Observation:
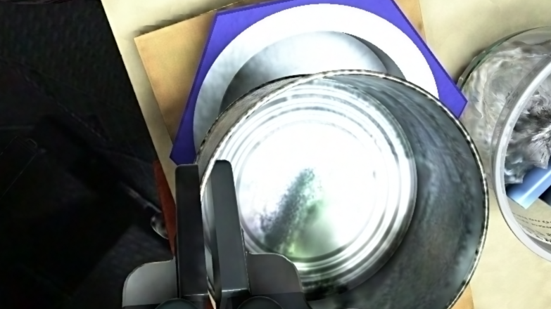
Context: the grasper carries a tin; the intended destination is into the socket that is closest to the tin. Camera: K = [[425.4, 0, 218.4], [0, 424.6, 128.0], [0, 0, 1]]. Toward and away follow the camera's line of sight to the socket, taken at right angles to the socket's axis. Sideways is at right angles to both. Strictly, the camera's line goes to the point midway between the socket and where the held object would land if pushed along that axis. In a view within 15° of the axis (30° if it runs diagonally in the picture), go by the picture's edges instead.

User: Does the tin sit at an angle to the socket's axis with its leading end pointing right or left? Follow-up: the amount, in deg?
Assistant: 11.7° left
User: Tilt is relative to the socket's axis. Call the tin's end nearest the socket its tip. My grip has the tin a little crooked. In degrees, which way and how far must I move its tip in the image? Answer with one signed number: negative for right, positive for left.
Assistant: -11.7°
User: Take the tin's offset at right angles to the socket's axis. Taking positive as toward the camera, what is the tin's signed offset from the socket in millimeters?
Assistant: -4.6 mm
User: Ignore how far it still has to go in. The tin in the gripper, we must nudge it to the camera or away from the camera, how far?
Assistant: To the camera, 4.6 mm.
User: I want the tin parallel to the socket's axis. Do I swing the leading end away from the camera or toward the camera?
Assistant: Toward
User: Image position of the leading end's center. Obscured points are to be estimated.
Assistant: (306, 190)
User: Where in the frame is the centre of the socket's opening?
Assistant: (315, 130)
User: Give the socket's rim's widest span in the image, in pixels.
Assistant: 201
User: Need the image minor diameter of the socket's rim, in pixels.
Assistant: 184
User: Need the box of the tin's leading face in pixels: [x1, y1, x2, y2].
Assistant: [189, 74, 415, 300]
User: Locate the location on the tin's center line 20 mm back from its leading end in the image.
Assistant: (326, 206)
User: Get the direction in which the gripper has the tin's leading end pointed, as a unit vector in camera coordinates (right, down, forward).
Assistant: [-0.12, -0.11, 0.99]
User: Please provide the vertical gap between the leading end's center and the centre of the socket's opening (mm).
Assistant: 37.1
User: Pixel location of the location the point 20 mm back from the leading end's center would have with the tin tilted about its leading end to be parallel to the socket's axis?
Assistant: (318, 217)
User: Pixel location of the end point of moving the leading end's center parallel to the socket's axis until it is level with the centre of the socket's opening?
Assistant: (290, 155)
